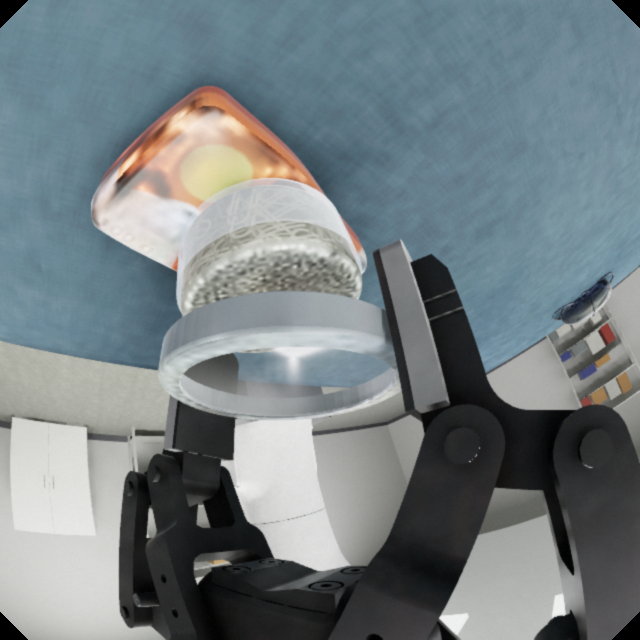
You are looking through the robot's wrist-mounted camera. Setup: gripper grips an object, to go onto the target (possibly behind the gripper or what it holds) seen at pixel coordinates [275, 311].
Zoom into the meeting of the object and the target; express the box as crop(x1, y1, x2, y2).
crop(90, 100, 480, 490)
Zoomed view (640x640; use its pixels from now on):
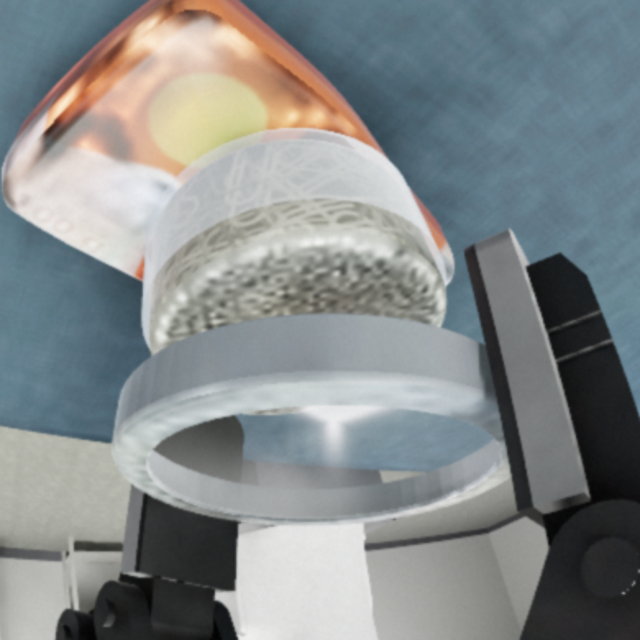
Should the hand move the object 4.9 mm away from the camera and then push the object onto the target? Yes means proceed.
No. Tilt the object's back end 10° right, pivoting on its leading end. Then make that move, and push it straight on.
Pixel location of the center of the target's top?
(304, 347)
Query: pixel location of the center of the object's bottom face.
(323, 434)
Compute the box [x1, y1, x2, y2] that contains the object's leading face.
[120, 312, 524, 490]
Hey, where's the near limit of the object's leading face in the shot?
(295, 313)
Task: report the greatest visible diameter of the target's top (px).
301
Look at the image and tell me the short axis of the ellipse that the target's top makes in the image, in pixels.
175
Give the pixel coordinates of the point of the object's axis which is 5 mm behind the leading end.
(324, 464)
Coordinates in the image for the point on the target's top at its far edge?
(319, 412)
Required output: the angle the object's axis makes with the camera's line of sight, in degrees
67
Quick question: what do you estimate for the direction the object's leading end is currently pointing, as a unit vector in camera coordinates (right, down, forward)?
[-0.08, -0.85, 0.52]
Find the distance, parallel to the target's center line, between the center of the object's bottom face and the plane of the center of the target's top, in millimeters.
19.7 mm
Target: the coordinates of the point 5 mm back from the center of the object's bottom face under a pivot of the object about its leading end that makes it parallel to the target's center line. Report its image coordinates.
(330, 463)
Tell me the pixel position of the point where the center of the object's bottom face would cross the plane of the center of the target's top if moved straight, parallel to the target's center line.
(300, 332)
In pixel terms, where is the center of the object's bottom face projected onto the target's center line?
(326, 445)
